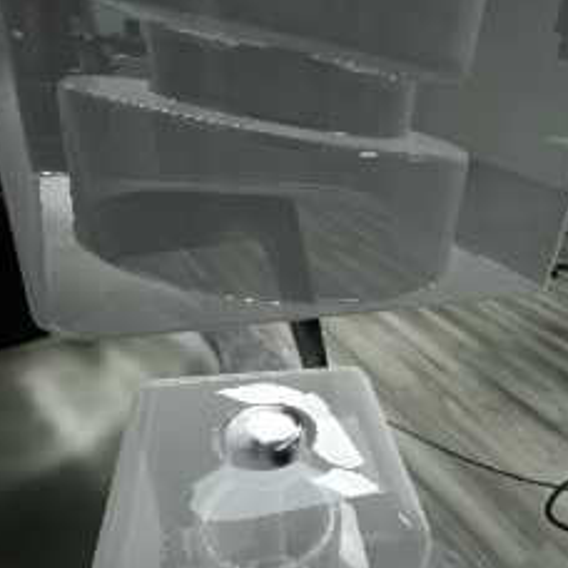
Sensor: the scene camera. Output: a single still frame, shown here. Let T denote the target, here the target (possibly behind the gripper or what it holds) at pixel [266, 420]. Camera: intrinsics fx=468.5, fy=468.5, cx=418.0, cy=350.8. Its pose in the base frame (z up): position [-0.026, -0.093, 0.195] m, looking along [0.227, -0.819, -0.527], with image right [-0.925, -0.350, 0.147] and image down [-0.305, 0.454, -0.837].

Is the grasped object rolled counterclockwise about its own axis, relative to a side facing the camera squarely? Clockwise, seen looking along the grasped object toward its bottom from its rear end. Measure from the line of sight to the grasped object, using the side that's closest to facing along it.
yes

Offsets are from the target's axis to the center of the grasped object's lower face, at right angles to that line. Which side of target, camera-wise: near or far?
Near.

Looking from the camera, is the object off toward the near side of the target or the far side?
Near side

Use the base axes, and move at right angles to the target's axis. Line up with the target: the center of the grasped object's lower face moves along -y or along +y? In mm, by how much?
2 mm -y

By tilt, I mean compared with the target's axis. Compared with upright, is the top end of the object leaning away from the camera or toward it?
away

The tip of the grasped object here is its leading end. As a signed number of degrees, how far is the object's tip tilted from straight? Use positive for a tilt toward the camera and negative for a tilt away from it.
+3°

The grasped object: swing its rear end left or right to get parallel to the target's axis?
left

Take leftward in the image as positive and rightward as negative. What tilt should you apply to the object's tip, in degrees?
-3°

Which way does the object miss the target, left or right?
right

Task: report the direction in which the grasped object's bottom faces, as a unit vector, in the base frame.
[0.01, 0.07, -1.00]

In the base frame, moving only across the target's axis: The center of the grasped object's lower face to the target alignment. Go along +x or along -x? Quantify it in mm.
5 mm +x

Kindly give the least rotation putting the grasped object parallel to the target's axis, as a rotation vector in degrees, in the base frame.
[-4, 1, 0]

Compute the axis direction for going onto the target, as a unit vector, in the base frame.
[0.00, 0.00, -1.00]
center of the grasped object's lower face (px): (282, 231)
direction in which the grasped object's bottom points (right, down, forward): [-0.18, 0.86, 0.47]
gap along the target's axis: 34 mm
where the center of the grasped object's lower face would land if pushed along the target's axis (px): (283, 439)
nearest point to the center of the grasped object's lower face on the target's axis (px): (259, 217)
